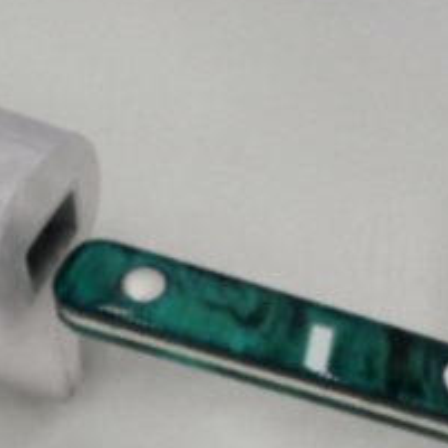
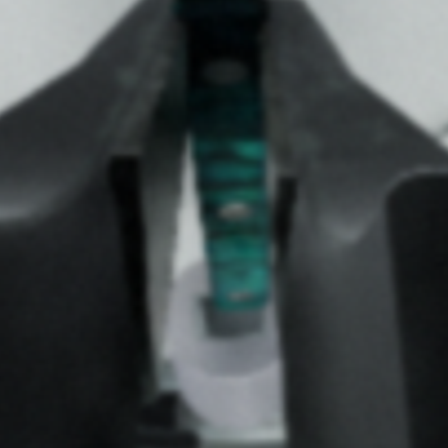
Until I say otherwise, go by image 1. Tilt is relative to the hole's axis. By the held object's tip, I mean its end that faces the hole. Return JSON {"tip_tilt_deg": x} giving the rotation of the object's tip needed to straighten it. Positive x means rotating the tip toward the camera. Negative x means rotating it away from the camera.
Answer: {"tip_tilt_deg": 2}
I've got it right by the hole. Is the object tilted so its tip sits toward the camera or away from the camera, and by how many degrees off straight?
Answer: Tip away from the camera, 2°
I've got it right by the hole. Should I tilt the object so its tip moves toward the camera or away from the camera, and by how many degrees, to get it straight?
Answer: Tip toward the camera, 2°
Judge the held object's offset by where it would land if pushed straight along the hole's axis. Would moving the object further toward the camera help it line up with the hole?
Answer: Yes
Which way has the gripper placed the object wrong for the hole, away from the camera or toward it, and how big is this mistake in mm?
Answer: Away from the camera, 1.7 mm.
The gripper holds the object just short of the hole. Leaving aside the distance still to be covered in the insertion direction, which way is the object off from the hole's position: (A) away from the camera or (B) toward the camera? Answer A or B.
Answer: A
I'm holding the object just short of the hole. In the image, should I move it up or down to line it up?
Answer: up
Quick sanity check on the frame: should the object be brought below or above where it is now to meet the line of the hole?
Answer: Above
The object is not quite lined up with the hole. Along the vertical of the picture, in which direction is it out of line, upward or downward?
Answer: Downward
